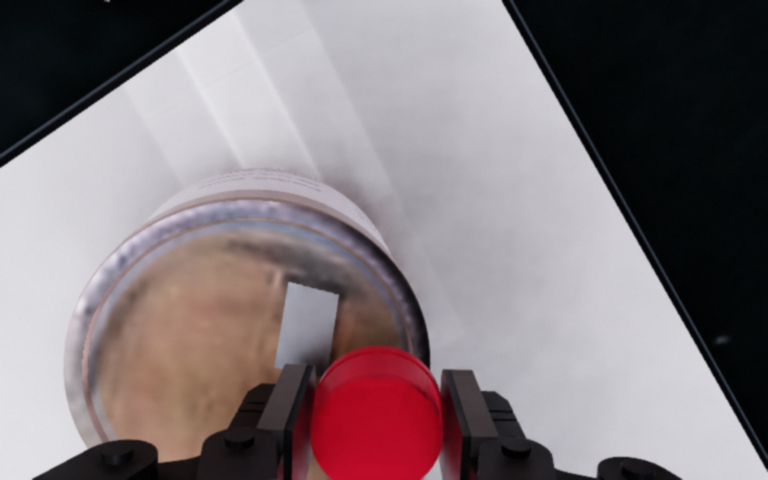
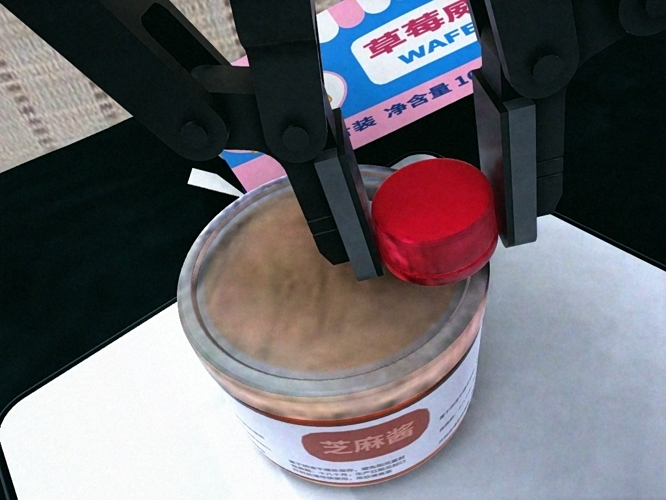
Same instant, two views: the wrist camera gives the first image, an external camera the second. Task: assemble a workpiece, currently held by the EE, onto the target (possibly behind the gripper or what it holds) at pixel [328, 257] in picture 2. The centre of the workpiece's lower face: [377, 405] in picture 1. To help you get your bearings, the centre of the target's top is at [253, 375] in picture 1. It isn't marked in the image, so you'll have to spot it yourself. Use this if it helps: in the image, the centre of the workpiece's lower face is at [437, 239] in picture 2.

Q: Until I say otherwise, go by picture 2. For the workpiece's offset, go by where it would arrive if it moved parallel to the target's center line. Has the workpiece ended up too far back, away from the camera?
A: No

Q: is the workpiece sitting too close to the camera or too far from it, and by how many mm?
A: too close to the camera, 3.7 mm
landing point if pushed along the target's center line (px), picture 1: [374, 392]
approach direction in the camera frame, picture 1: [-0.13, -0.25, 0.96]
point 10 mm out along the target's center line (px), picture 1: [251, 395]

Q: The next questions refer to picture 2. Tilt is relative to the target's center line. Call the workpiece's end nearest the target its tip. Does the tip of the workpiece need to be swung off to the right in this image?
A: No.
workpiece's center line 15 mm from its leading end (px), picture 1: [376, 439]
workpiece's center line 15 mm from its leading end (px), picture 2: [428, 195]
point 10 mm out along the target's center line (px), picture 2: [323, 231]
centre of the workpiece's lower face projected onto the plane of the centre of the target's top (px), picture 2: [437, 256]
